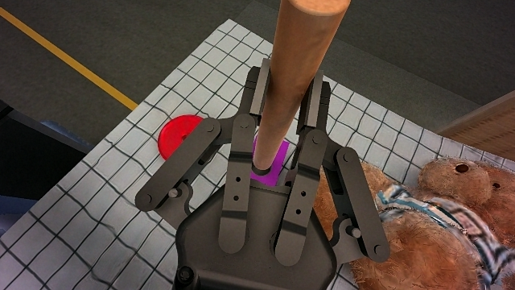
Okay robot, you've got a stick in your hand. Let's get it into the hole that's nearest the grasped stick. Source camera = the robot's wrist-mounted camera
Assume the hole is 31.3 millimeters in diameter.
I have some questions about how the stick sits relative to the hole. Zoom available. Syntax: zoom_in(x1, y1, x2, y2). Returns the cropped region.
zoom_in(210, 110, 310, 210)
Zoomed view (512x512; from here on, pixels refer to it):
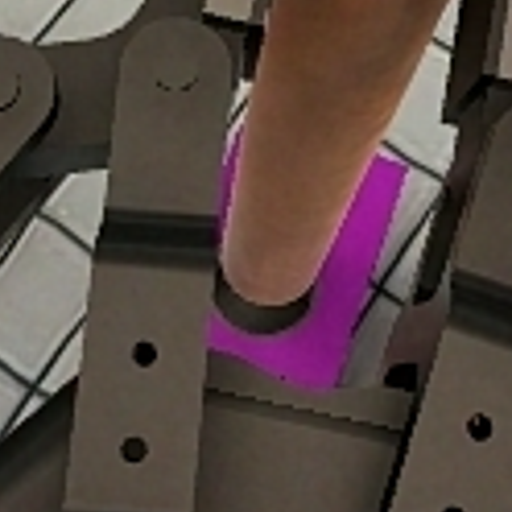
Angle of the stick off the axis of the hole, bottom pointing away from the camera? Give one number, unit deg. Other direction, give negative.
0
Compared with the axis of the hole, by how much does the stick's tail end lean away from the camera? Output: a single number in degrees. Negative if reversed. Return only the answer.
0
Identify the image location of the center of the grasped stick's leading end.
(269, 259)
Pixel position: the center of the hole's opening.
(262, 283)
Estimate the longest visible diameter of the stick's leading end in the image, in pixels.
98
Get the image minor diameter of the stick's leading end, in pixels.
93
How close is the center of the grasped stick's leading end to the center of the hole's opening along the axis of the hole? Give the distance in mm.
Hard to tell at this size: roughly 11 to 45 mm. A closer look would help.
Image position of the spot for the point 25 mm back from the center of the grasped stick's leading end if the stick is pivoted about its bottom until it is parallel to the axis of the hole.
(277, 230)
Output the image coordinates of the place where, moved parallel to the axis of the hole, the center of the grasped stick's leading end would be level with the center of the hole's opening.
(263, 282)
